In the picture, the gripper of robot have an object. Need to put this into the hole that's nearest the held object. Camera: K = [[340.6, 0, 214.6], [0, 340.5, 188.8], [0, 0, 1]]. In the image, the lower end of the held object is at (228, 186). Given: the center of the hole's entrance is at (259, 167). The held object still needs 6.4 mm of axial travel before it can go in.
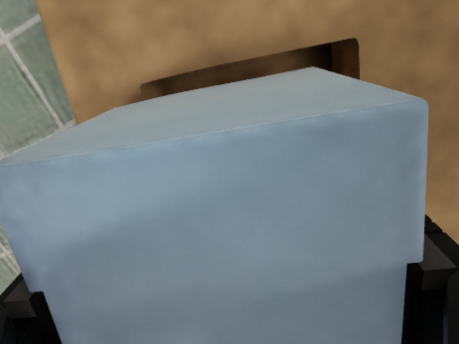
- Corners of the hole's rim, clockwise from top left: (138, 80), (358, 36), (364, 241), (185, 263)
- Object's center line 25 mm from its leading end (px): (226, 216)
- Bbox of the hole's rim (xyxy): [138, 36, 364, 263]
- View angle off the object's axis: 21.0°
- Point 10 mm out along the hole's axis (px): (261, 176)
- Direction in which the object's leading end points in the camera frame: [0.06, -0.37, 0.93]
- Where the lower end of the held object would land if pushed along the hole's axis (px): (228, 180)
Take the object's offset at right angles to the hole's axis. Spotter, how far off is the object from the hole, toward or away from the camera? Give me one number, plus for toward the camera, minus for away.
-4.7 mm
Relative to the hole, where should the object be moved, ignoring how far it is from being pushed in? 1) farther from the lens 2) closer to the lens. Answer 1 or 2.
2
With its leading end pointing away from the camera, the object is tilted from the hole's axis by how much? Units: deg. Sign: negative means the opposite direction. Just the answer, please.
1.2
